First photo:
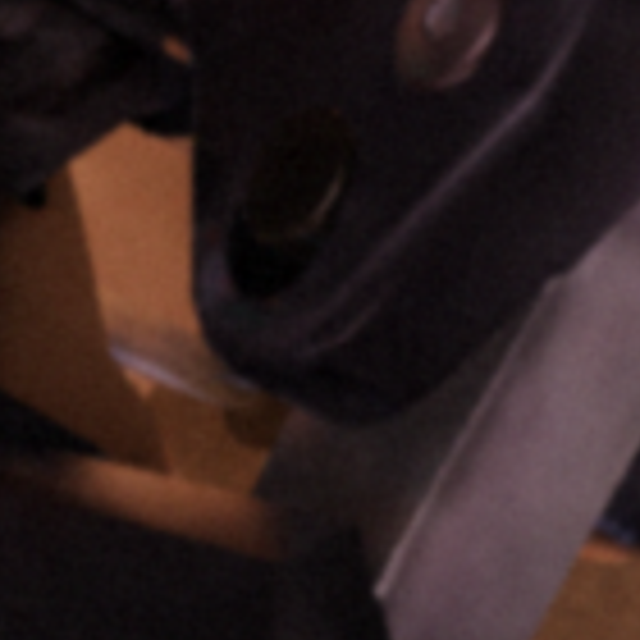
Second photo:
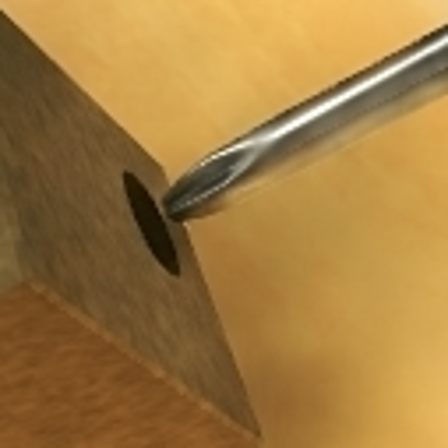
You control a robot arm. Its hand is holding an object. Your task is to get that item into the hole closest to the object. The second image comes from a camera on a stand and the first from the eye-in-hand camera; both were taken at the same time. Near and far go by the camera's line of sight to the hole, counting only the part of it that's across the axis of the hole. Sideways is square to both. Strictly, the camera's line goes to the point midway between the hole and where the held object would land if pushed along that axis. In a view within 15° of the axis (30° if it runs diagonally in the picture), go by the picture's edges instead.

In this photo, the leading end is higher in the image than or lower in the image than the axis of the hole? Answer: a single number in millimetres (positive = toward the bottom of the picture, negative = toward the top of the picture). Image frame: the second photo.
-0.5
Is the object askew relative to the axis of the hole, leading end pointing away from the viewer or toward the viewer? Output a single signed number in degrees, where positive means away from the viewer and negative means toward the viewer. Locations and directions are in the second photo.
0
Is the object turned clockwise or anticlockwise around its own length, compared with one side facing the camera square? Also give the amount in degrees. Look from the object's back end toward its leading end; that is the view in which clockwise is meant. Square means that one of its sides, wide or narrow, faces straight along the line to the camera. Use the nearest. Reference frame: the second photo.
Unclear from this view: probably between 35 degrees clockwise and 6 degrees clockwise. I'd look again from closer, or from another side.
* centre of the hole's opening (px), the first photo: (268,394)
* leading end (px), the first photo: (255,392)
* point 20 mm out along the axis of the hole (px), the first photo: (134,328)
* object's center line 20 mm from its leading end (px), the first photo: (119,329)
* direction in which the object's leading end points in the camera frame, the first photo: [0.65, 0.27, 0.71]
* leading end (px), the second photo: (167,210)
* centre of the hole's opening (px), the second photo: (151,223)
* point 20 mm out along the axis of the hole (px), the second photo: (321,138)
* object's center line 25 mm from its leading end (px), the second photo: (379,98)
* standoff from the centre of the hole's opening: 2.2 mm
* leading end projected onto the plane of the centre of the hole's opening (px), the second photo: (149,220)
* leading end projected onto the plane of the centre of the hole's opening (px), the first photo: (269,399)
